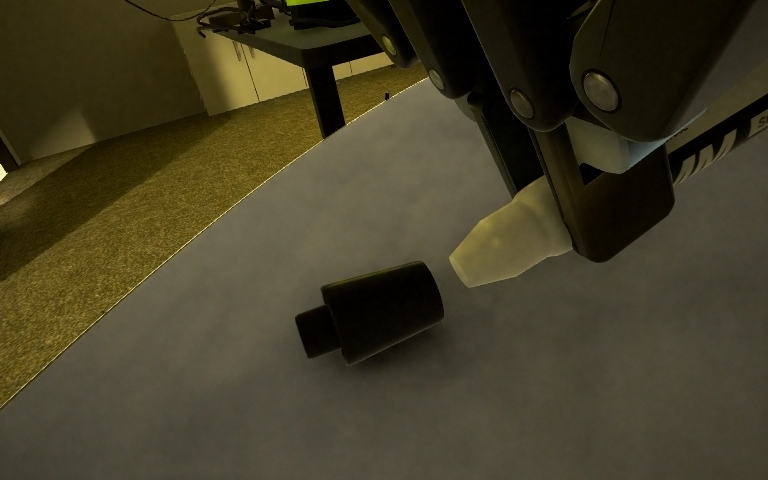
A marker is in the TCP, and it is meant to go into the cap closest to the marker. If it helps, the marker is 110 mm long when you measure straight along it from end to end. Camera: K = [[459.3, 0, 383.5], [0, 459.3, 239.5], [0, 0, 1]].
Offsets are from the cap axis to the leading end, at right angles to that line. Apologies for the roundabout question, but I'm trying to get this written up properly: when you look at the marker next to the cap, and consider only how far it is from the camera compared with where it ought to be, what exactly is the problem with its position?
It's too close to the camera
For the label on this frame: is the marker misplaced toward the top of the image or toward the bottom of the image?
Top
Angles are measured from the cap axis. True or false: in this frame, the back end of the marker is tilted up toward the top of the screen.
True
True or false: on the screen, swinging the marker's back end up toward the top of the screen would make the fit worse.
True
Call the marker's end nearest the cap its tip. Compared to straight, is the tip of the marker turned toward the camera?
No
